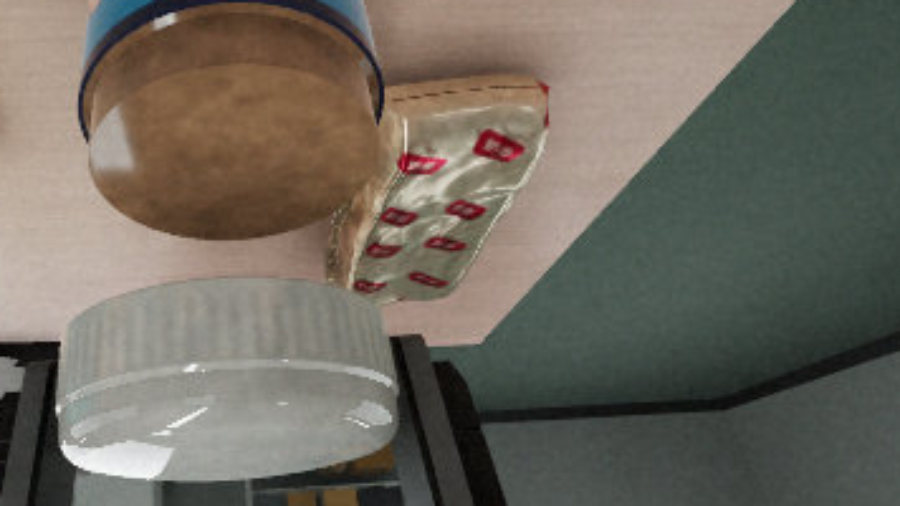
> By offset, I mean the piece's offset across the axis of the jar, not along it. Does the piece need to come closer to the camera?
Yes.

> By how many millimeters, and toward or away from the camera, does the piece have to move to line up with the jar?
22 mm toward the camera.

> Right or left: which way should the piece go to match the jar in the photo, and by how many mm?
Right, 4 mm

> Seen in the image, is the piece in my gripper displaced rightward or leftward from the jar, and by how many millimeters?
Leftward, 4 mm
